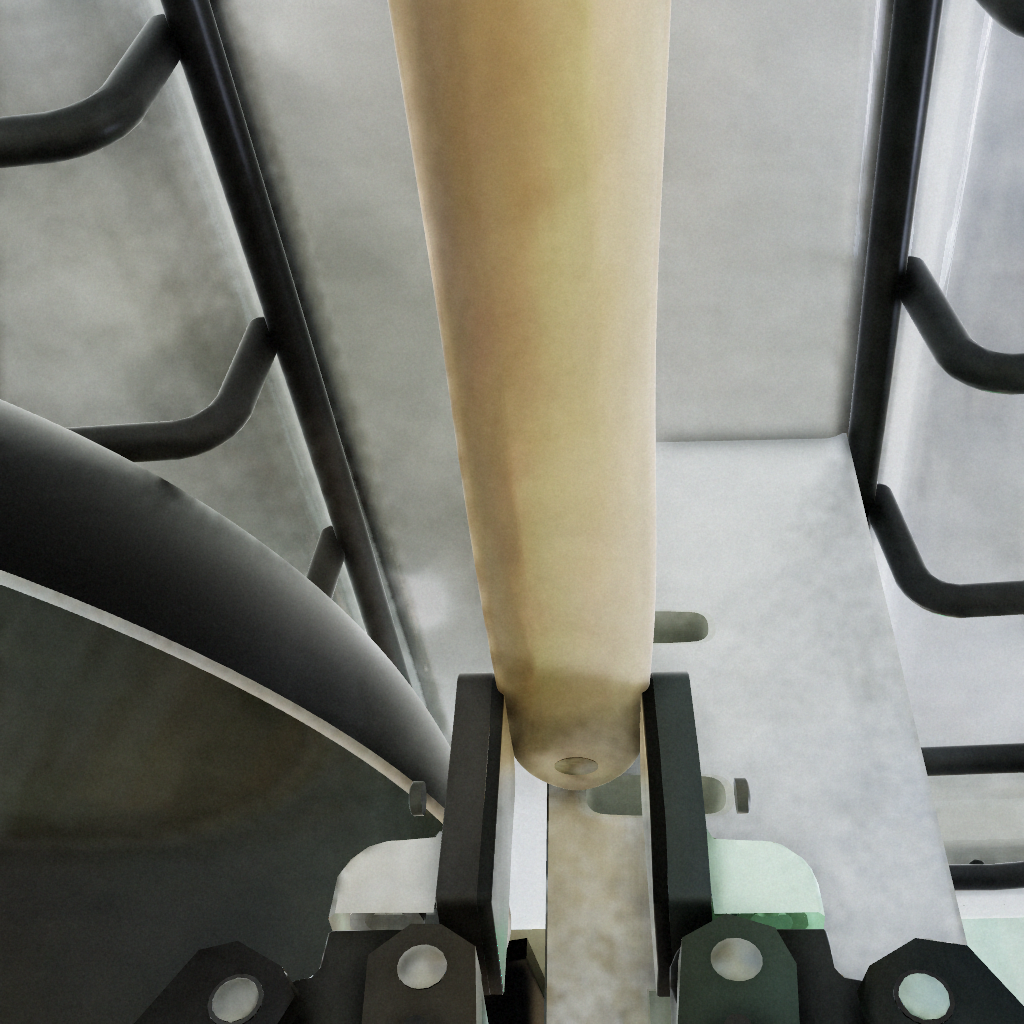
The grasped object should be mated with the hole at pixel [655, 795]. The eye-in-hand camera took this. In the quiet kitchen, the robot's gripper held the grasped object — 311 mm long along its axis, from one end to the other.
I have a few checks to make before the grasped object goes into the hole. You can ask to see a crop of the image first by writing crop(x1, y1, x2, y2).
crop(290, 410, 760, 880)
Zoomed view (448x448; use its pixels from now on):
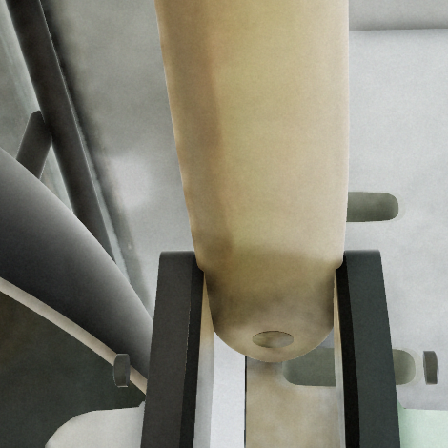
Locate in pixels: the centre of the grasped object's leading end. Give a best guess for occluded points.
(274, 346)
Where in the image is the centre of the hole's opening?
(348, 367)
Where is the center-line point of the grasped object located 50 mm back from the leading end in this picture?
(260, 189)
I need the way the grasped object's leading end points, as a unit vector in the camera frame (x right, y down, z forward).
[0.08, 0.57, 0.82]
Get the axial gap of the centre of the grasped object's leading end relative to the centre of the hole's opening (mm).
3.3 mm
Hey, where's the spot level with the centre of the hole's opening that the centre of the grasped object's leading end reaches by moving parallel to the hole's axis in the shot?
(274, 357)
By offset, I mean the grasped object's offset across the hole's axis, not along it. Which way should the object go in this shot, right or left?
It should go right.
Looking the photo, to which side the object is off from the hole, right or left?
Left
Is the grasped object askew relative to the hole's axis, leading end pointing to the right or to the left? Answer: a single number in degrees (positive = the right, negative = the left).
1
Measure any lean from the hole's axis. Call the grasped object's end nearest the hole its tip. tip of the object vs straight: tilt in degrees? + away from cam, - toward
+9°
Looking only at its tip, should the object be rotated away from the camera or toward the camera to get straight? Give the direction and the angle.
Toward the camera, 9°
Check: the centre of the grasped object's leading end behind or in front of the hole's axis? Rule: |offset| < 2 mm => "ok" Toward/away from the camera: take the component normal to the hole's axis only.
ok
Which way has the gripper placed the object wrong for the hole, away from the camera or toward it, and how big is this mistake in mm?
Away from the camera, 1.5 mm.
